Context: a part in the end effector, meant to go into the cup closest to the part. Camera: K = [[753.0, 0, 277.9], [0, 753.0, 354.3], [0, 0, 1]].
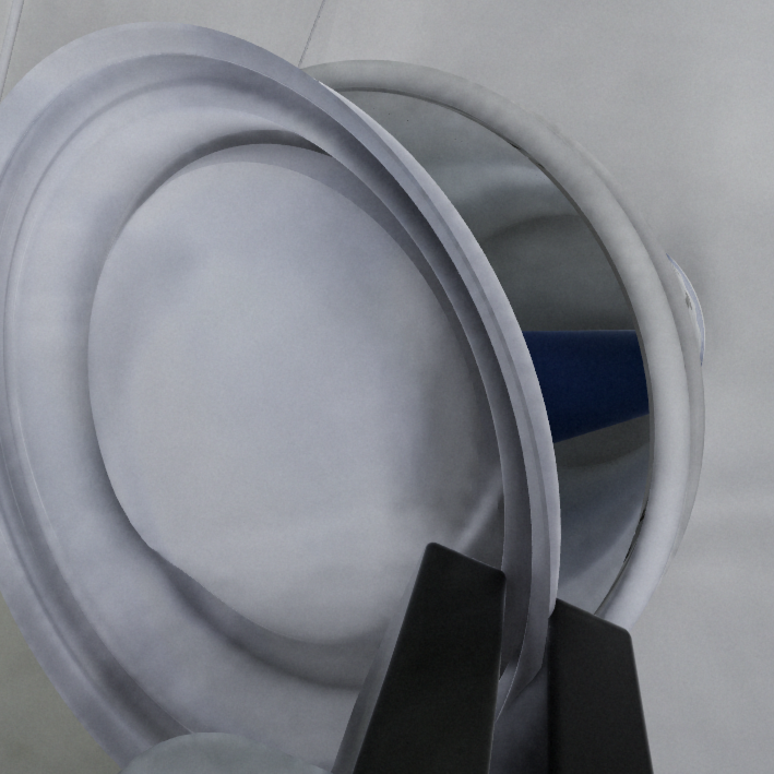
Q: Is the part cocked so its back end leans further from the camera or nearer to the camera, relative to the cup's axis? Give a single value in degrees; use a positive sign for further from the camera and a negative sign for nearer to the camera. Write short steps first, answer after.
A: Leading end at [263, 419]
20 mm back along its center line: [145, 465]
If it were straight, that would be at [151, 448]
The difference has a component of 10.9 px further from the camera
At about 6.07 px/mm, that's 10.9 / 6.07 = 1.8 mm
Its back end leans asin(1.8 / 20) = 5° that way, so its leading end points nearer to the camera
Answer: 5
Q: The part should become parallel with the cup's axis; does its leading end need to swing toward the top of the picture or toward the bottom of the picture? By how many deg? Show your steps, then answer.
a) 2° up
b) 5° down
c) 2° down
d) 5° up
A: Leading end at [263, 419]
20 mm back along its center line: [145, 465]
If it were straight, that would be at [151, 448]
The difference has a component of 14.3 px toward the bottom of the picture
At about 9.02 px/mm, that's 14.3 / 9.02 = 1.6 mm
Its back end leans asin(1.6 / 20) = 5° that way, so its leading end points toward the top of the picture
Answer: b
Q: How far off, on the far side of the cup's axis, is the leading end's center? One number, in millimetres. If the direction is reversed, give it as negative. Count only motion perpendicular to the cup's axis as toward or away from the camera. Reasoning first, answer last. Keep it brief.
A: Leading end at [263, 419], cup at [318, 404]
Gap along the axis ≈ 7.2 mm
Pushed straight in, it lands at [295, 411]
Its miss has a component of 23.9 px further from the camera
Scale that way ≈ 5.87 px/mm
Offset = 23.9 / 5.87 = 4.1 mm
Answer: 4.1
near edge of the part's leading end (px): [521, 355]
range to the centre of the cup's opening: 10.3 cm
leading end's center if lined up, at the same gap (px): [286, 413]
